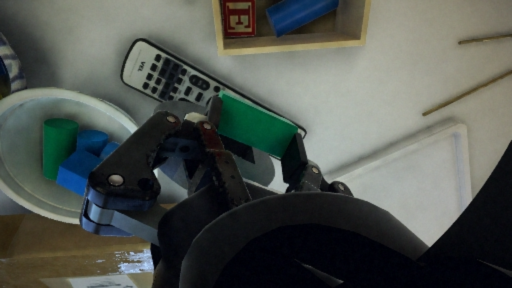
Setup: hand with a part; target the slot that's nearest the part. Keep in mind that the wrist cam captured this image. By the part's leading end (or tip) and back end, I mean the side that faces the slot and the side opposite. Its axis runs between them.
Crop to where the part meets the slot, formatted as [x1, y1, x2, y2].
[110, 30, 310, 230]
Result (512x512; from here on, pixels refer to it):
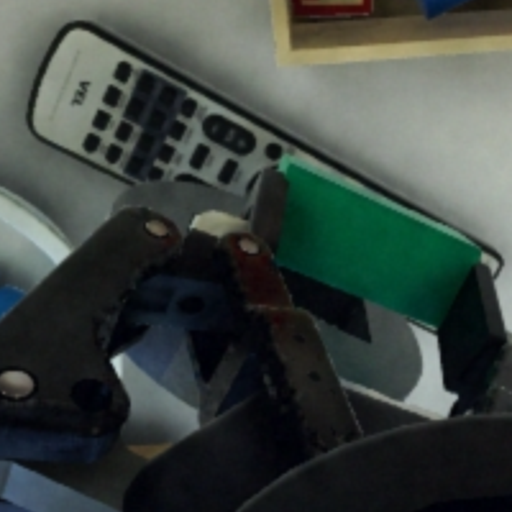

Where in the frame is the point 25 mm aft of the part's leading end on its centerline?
[380, 206]

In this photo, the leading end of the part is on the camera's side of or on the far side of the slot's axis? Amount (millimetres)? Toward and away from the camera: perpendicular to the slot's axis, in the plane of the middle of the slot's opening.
Camera's side, 8 mm

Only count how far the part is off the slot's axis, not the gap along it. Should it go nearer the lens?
No

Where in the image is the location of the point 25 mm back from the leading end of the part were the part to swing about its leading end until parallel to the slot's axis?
[389, 214]

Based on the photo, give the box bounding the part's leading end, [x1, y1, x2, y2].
[249, 233, 442, 332]

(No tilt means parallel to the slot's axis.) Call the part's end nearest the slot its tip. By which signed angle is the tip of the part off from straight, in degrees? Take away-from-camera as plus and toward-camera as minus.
-9°

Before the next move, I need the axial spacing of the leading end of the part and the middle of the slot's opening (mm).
13 mm

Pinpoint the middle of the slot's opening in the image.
[281, 278]

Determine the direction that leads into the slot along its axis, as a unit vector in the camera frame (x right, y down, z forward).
[-0.53, 0.77, 0.35]

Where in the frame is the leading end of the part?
[344, 282]

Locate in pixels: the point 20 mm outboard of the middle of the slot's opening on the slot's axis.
[313, 227]

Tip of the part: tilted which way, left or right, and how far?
8° to the right

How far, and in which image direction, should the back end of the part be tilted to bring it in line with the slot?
8° to the right

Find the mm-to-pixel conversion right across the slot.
3.2

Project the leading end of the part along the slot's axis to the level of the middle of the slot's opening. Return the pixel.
[321, 316]

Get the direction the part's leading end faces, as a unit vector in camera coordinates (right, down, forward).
[-0.43, 0.88, 0.21]
